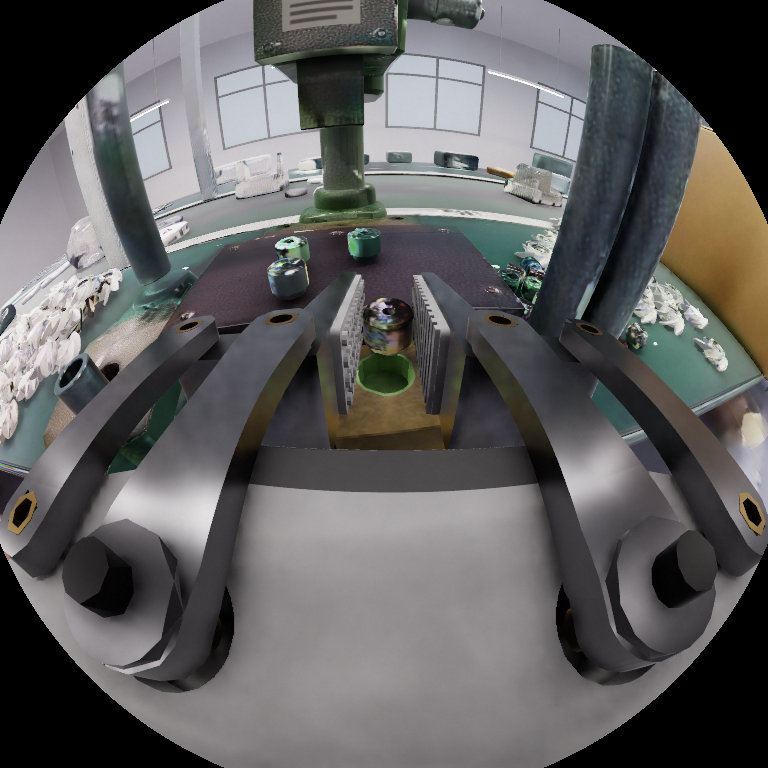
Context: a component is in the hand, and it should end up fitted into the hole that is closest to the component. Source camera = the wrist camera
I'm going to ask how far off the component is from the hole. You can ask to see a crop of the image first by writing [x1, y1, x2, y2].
[320, 260, 460, 400]
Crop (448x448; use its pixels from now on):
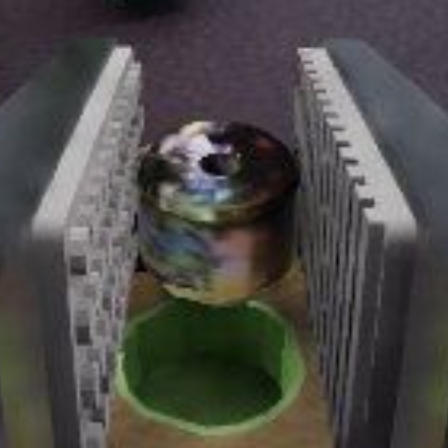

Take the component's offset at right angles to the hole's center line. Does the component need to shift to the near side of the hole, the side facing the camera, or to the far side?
near

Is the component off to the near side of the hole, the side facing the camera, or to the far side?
far

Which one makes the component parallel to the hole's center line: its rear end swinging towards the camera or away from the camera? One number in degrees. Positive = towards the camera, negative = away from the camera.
-1
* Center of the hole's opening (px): (209, 358)
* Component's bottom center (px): (217, 272)
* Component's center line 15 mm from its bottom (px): (219, 175)
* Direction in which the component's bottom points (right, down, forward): [0.00, 0.63, 0.78]
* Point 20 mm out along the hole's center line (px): (210, 227)
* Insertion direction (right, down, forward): [0.00, 0.64, 0.77]
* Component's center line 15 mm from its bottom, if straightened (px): (219, 173)
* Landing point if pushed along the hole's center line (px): (217, 296)
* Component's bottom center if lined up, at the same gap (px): (209, 333)
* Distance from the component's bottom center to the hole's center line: 10.6 mm
